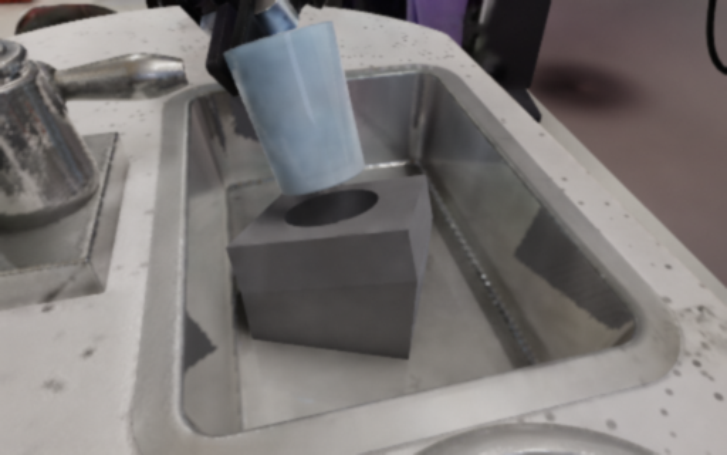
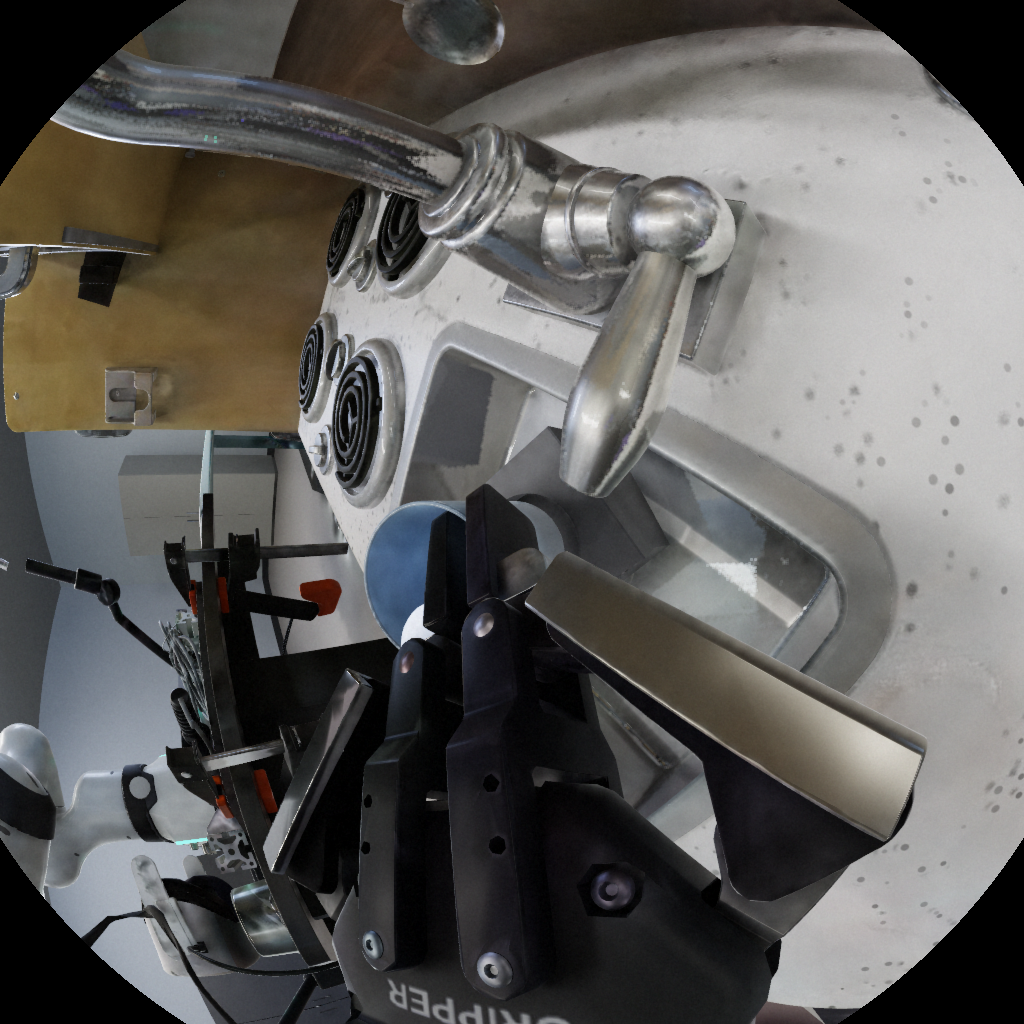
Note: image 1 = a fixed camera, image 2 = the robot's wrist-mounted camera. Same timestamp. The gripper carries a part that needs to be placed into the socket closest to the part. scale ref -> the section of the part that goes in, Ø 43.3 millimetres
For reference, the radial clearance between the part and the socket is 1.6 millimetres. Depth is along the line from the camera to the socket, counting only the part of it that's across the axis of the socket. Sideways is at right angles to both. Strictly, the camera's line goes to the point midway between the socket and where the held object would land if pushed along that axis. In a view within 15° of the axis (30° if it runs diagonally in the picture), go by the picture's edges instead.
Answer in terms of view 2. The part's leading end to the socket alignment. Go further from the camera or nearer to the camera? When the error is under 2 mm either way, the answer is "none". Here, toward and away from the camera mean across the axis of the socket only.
none
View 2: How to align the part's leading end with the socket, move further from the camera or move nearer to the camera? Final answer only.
further
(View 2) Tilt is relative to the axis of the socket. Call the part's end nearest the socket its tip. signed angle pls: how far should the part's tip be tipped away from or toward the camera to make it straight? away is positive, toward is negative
-5°
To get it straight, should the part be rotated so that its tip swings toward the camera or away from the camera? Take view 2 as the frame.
Toward the camera
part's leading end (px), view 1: (323, 179)
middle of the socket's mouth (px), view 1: (331, 206)
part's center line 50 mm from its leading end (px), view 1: (289, 72)
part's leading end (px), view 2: (516, 551)
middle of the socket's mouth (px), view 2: (529, 545)
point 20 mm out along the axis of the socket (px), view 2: (508, 554)
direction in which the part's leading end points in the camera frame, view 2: [0.40, -0.08, 0.92]
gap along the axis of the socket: 13.9 mm
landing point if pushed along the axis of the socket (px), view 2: (530, 545)
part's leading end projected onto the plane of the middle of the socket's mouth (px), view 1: (329, 206)
